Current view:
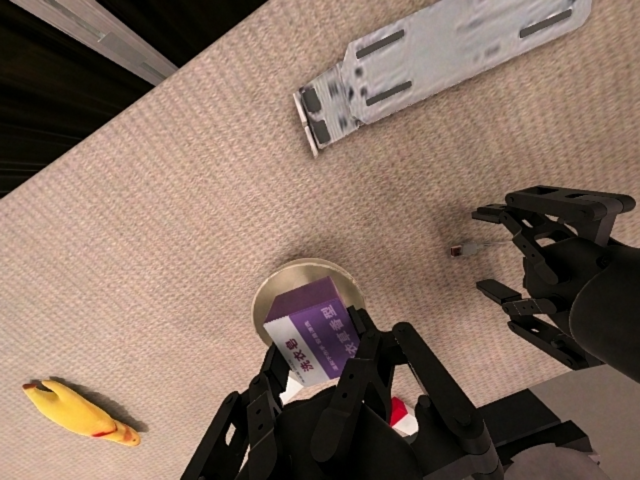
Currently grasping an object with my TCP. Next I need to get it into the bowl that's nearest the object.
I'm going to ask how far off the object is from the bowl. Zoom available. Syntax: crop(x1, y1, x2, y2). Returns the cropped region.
crop(210, 190, 430, 410)
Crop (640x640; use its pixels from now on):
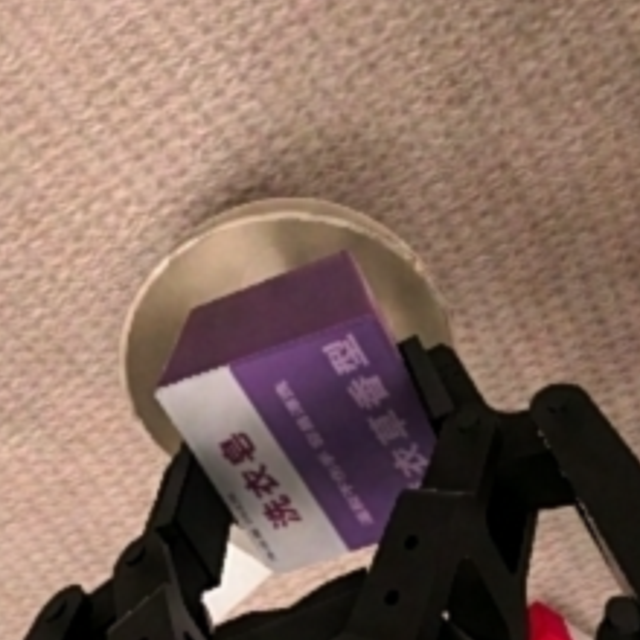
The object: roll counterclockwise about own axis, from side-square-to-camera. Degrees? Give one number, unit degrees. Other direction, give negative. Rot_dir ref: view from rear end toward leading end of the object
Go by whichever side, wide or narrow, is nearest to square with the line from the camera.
29
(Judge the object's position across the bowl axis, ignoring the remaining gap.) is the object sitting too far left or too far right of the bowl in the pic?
too far right
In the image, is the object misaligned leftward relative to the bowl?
No
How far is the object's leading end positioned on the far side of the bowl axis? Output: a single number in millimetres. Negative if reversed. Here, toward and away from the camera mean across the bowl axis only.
-6.6
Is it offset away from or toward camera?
Toward
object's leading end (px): (312, 358)
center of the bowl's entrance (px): (290, 371)
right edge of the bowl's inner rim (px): (453, 374)
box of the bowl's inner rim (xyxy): [125, 220, 453, 501]
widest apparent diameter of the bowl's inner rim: 328 px
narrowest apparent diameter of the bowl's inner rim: 280 px
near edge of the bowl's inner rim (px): (293, 219)
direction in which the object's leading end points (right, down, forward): [0.02, -0.27, 0.96]
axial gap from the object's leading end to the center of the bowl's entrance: 1.6 mm
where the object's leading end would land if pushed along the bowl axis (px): (312, 355)
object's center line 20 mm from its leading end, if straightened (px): (312, 399)
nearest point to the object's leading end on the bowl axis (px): (290, 374)
